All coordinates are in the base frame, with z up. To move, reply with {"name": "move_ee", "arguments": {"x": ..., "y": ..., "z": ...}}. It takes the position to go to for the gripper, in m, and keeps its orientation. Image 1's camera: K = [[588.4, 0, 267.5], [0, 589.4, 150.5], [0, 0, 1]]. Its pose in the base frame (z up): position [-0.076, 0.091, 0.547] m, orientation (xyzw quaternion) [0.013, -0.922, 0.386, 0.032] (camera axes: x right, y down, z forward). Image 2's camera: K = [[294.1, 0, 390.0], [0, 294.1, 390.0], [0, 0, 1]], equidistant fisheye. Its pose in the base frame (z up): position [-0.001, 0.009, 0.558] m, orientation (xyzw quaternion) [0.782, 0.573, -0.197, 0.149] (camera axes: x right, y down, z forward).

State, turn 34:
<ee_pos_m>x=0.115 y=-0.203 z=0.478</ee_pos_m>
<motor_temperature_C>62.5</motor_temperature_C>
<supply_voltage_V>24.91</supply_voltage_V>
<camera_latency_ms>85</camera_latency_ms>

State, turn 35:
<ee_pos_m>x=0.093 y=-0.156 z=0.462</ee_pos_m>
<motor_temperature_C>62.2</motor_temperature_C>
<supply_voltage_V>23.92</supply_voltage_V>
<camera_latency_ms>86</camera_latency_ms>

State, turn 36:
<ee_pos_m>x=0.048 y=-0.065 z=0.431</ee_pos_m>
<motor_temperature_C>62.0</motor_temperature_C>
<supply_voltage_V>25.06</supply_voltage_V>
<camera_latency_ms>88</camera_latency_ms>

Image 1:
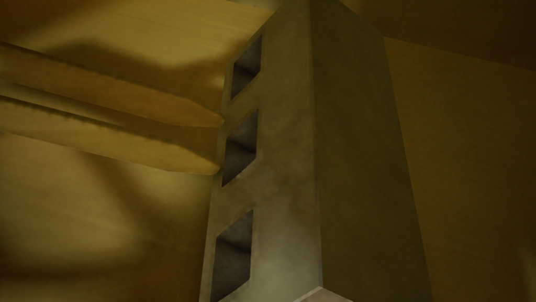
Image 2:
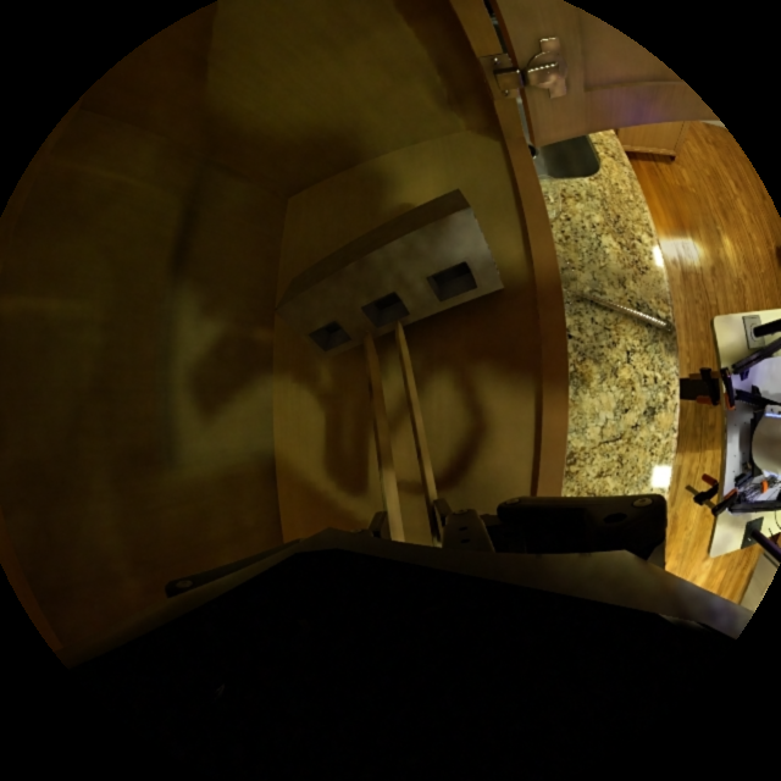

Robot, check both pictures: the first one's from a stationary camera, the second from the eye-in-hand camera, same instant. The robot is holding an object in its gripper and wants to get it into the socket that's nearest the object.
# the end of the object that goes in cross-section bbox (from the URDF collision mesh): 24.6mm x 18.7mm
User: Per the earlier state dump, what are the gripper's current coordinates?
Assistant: x=0.048 y=-0.065 z=0.431

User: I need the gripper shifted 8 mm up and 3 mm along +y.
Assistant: {"name": "move_ee", "arguments": {"x": 0.048, "y": -0.062, "z": 0.439}}

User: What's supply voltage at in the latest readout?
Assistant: 25.06 V
